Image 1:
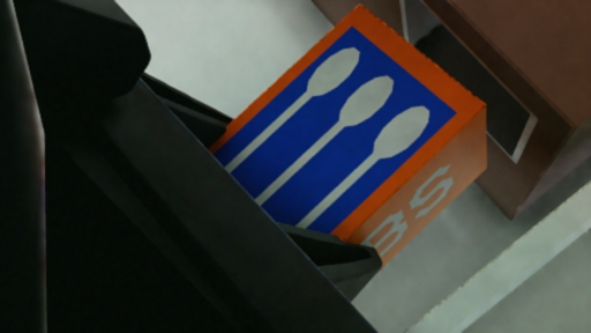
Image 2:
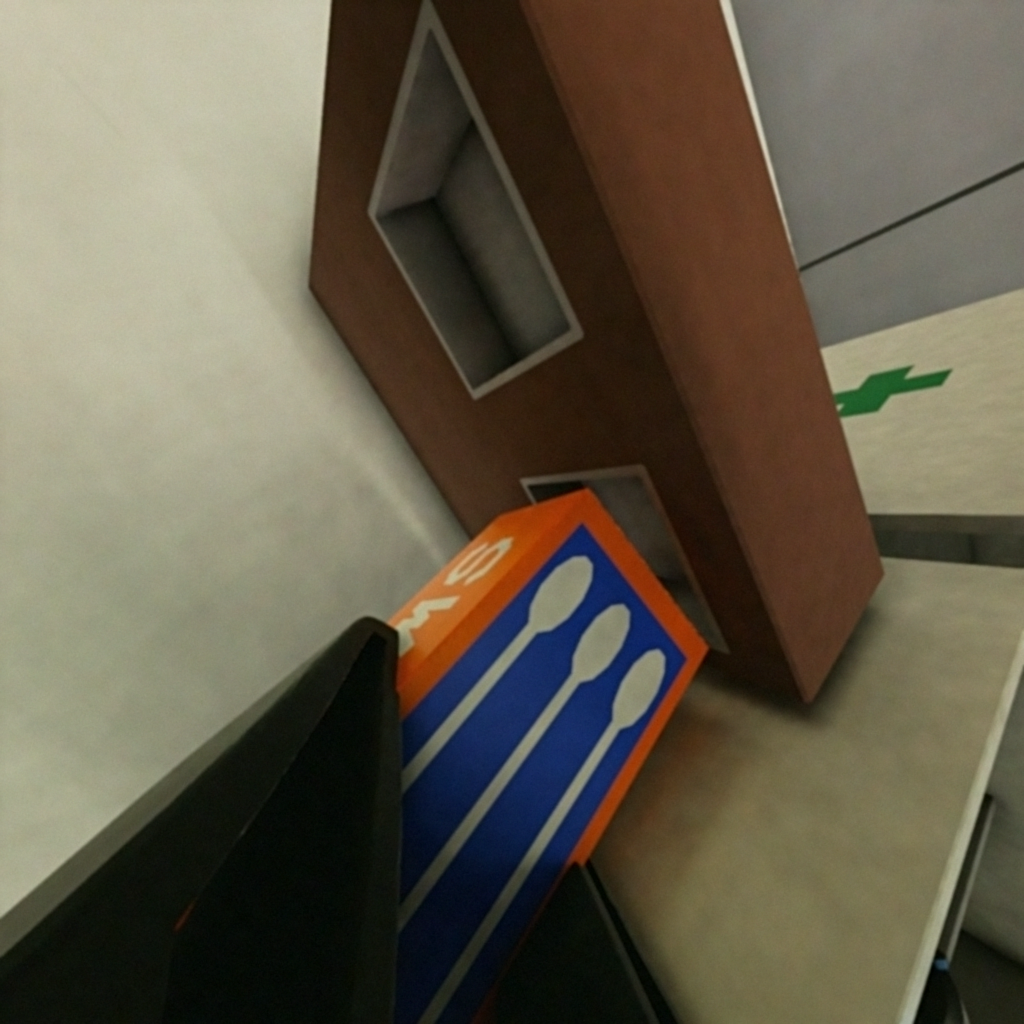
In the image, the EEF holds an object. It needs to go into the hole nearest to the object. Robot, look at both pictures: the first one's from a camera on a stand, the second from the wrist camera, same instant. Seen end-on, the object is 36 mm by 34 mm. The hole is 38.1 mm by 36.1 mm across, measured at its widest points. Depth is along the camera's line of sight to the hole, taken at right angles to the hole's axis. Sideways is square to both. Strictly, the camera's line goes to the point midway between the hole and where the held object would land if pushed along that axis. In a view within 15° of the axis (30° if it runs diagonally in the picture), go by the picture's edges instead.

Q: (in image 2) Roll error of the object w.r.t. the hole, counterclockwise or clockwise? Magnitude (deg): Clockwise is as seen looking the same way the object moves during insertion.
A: 9° counterclockwise
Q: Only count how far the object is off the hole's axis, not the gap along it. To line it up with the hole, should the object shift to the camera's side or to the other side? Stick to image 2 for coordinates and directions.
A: the other side
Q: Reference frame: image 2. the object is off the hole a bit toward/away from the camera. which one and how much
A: toward, 3 mm
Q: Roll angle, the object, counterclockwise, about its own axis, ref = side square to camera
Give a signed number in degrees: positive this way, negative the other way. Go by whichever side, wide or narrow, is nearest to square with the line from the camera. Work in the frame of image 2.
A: -27
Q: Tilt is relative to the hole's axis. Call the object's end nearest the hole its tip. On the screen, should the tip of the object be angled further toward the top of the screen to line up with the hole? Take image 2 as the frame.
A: No
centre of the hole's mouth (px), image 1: [461, 76]
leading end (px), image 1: [427, 88]
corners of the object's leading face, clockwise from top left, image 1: [359, 2], [487, 104], [488, 167], [382, 77]
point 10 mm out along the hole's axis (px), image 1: [426, 104]
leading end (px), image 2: [590, 572]
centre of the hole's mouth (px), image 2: [611, 555]
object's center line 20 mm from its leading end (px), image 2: [526, 648]
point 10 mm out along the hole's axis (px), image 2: [580, 584]
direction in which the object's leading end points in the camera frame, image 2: [0.65, -0.63, 0.42]
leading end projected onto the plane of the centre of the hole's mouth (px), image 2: [614, 548]
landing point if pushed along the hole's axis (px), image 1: [454, 66]
